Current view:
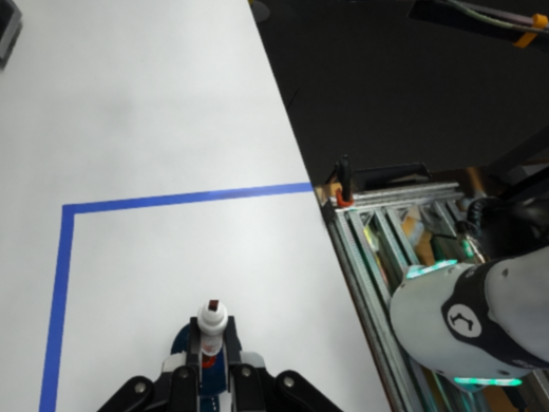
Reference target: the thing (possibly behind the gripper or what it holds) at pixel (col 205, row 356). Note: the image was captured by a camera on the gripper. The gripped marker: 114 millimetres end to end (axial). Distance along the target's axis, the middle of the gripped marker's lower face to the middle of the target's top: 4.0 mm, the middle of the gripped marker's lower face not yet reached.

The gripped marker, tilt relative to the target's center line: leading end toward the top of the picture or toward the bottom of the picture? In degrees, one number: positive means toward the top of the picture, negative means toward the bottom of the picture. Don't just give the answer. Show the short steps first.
Leading end at [211, 344]
50 mm back along its center line: [211, 331]
If it were straight, that would be at [211, 341]
The difference has a component of 10.4 px toward the top of the picture
At about 1.56 px/mm, that's 10.4 / 1.56 = 6.7 mm
Its back end leans asin(6.7 / 50) = 8° that way, so its leading end points toward the bottom of the picture
Answer: -8
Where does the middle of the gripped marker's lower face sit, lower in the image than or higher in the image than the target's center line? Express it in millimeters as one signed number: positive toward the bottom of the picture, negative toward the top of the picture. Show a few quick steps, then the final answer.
Leading end at [211, 344], target at [205, 356]
Gap along the axis ≈ 4.0 mm
Pushed straight on, it lands at [211, 344]
Its miss has a component of 11.7 px toward the top of the picture
Scale that way ≈ 1.26 px/mm
Offset = 11.7 / 1.26 = 9.3 mm
Answer: -9.3
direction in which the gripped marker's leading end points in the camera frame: [-0.04, 0.52, 0.85]
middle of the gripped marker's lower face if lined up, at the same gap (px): [205, 356]
